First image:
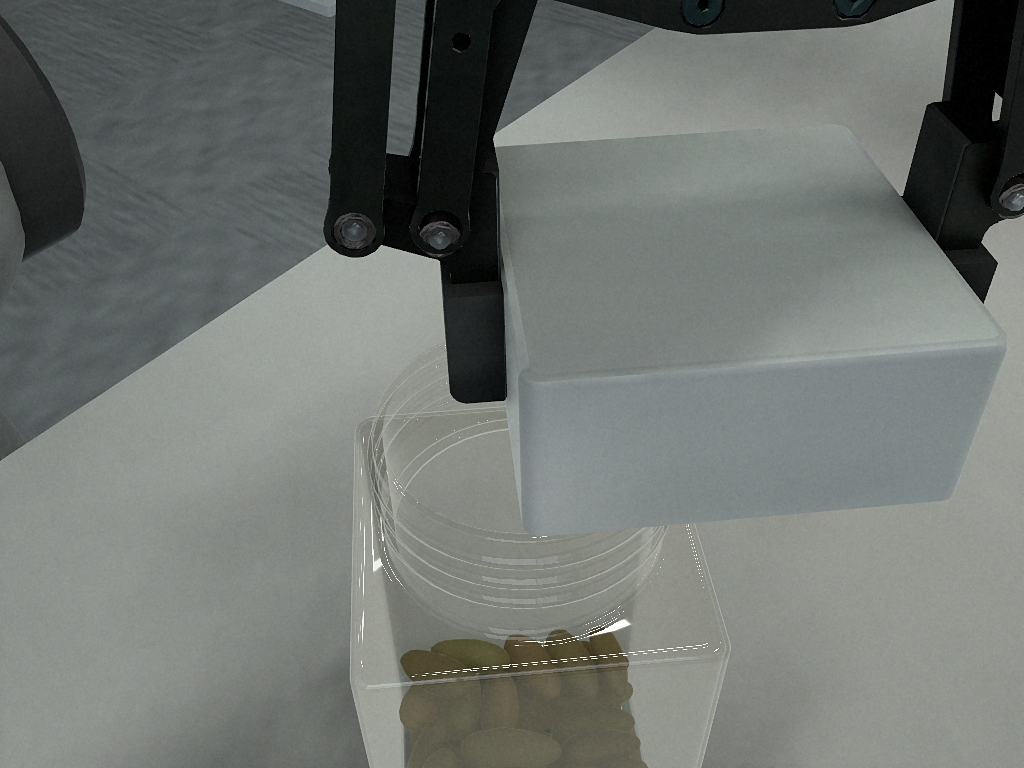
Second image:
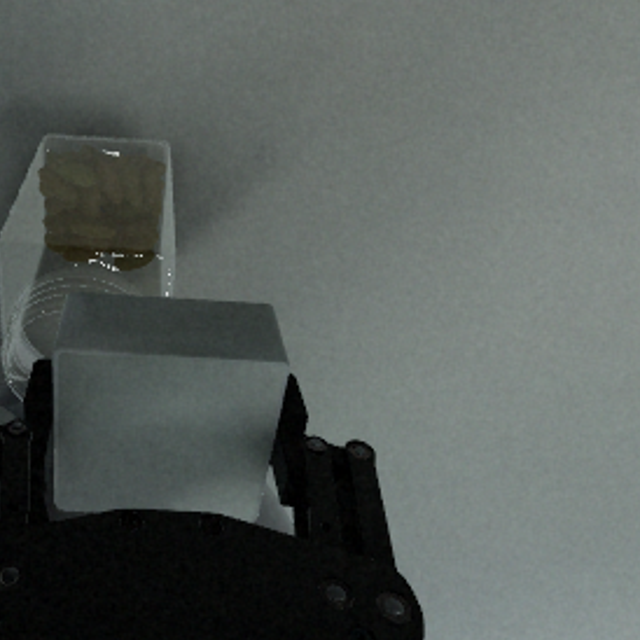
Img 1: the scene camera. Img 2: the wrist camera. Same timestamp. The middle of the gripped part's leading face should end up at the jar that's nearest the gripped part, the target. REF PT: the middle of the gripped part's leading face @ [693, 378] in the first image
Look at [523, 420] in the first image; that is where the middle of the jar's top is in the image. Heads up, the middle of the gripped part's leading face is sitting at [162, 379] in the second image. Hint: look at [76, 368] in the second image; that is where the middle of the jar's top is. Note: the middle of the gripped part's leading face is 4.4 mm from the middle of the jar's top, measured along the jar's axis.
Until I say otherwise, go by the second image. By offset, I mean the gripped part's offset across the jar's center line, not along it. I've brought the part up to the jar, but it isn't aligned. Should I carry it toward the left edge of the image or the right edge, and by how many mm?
The left edge, 25.8 mm

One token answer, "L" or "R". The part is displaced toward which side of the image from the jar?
R

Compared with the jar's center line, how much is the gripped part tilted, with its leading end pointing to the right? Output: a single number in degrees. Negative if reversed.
0

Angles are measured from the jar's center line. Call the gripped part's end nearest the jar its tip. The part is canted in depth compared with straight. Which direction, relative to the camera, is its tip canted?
Away from the camera
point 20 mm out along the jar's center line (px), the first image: [522, 316]
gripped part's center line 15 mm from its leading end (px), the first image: [703, 296]
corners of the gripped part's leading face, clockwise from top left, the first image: [488, 284], [818, 259], [960, 501], [523, 540]
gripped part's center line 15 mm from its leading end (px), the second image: [163, 414]
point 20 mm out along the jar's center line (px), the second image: [68, 417]
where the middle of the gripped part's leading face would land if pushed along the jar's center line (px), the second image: [162, 369]
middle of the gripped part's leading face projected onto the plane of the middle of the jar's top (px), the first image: [690, 399]

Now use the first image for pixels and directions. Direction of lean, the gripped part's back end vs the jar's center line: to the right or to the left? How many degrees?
left, 1°
